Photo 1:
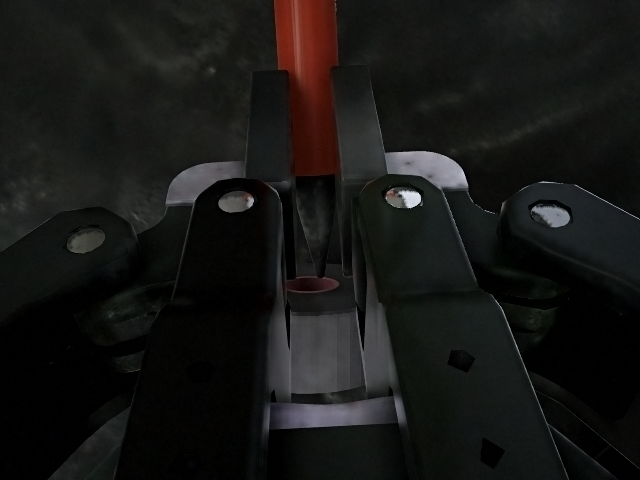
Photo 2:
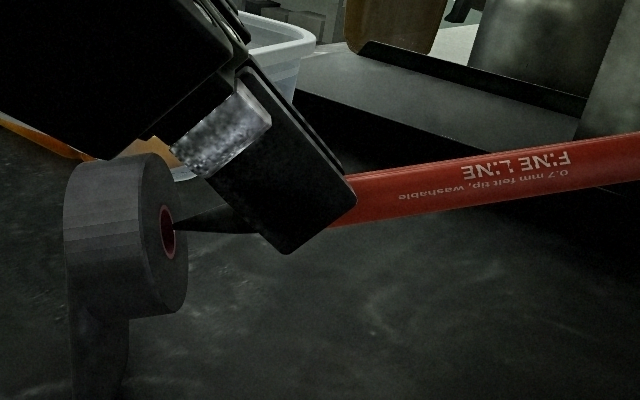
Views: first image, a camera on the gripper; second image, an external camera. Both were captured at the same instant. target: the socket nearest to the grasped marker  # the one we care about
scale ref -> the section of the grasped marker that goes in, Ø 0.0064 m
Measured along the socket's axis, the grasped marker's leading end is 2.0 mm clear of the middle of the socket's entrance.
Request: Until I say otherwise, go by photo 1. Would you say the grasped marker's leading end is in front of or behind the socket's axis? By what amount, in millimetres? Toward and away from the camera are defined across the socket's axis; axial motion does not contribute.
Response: In front, 2.3 mm
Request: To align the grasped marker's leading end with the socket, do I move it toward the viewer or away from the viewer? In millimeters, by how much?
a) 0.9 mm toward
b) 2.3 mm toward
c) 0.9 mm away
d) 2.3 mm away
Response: d
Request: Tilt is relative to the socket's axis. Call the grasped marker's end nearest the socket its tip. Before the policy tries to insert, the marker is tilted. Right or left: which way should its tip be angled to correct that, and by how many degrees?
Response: Left, 3 degrees
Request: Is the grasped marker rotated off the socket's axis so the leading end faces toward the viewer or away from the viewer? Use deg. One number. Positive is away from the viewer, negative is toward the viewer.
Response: -1
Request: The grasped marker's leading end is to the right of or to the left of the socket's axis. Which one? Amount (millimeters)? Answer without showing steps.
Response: Right, 2.6 mm
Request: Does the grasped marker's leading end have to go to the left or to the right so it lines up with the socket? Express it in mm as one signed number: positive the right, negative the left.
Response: -2.6
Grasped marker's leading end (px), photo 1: (320, 277)
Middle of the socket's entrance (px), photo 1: (308, 284)
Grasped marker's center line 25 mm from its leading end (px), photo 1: (313, 159)
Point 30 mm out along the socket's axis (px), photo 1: (306, 144)
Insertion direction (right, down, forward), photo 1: [0.01, 0.98, 0.20]
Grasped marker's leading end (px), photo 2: (171, 227)
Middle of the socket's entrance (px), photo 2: (167, 231)
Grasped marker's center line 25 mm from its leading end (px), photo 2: (277, 210)
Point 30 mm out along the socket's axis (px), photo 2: (290, 213)
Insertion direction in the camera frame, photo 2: [-0.99, 0.14, -0.02]
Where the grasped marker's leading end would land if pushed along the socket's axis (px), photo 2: (163, 228)
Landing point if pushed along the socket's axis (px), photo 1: (320, 286)
